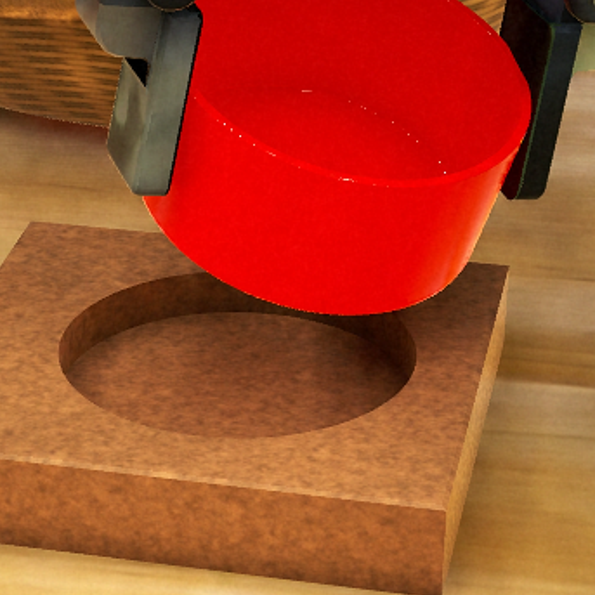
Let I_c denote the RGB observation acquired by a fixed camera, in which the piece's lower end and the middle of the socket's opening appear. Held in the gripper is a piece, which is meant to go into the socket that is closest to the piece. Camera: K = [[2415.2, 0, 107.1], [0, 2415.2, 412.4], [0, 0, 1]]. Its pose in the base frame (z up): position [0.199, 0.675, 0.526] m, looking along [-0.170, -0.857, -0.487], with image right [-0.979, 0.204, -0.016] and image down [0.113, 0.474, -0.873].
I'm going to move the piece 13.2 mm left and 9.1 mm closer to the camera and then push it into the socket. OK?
No. Swing the piece's rear end 13 deg left and 15 deg farther from the camera, pivoting on its lower end. Then make that move, and slide it straight in.

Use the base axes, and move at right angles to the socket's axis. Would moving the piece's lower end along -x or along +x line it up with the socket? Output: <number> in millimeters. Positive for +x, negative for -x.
15.2

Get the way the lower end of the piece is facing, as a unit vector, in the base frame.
[0.14, -0.31, -0.94]

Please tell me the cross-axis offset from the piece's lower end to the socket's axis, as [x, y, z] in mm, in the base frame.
[15.2, 5.2, 0.0]

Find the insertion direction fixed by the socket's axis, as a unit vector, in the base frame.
[0.00, 0.00, -1.00]

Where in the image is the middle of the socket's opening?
(236, 349)

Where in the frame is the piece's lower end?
(304, 199)

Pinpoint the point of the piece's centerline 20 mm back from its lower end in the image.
(329, 122)

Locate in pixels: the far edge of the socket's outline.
(240, 271)

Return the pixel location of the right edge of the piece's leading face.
(472, 231)

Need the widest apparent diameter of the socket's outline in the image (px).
358

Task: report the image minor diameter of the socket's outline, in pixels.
166

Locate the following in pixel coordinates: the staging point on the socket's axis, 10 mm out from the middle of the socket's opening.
(237, 305)

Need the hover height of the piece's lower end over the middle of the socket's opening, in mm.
29.7

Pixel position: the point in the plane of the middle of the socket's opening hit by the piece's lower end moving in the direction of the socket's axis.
(301, 330)

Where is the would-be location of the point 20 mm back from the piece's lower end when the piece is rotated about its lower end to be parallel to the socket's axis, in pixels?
(307, 106)
